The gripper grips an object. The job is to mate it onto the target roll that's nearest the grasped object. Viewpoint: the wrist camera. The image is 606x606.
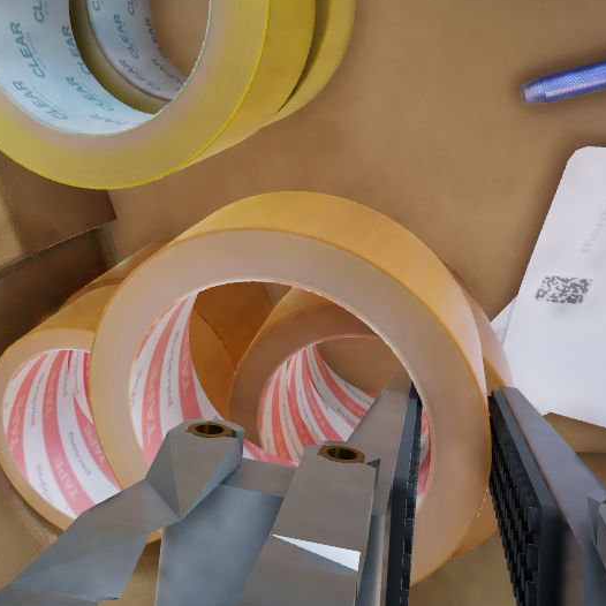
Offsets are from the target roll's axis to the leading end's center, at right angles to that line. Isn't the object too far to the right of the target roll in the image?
No

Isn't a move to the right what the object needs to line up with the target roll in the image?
Yes

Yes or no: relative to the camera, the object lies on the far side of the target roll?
No

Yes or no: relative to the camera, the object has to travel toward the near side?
No
